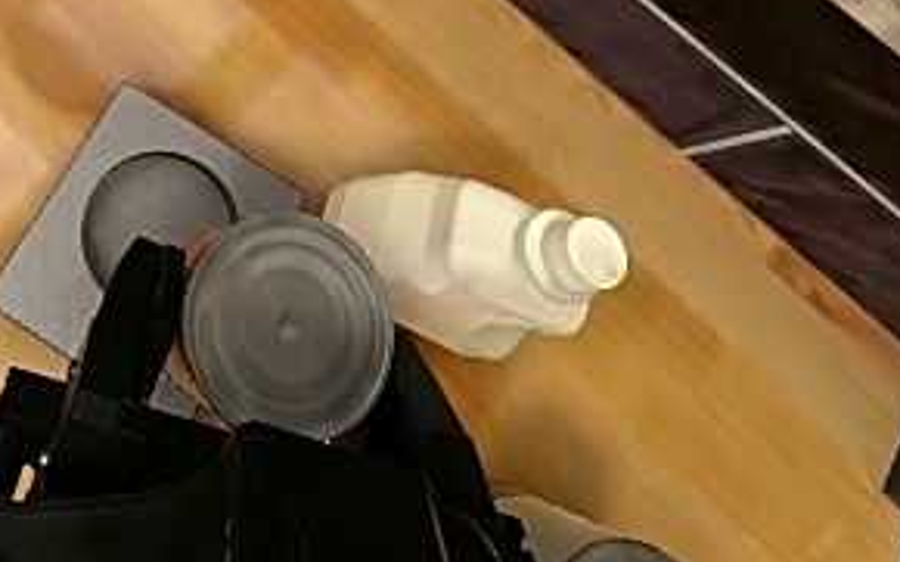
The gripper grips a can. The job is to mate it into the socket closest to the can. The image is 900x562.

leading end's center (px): (225, 315)
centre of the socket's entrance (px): (161, 231)
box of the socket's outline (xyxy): [80, 150, 240, 318]
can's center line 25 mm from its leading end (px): (247, 318)
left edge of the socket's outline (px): (80, 230)
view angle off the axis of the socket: 8.3°
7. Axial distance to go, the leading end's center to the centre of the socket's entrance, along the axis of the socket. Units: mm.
Unclear from nearly end-on: probably 0 to 23 mm. A side view would help.
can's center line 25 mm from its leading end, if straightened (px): (247, 318)
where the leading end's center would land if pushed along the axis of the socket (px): (217, 314)
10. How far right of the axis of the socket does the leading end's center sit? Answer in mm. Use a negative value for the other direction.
16.1
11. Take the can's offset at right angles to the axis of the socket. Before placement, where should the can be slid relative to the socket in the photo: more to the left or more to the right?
It should be slid more to the left.
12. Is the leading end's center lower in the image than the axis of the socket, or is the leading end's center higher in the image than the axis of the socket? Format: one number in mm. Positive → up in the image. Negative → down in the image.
-22.6
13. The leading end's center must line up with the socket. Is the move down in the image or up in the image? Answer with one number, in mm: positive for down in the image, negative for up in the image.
-22.6
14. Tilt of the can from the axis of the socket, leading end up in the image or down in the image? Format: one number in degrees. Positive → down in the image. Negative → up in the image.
0.2
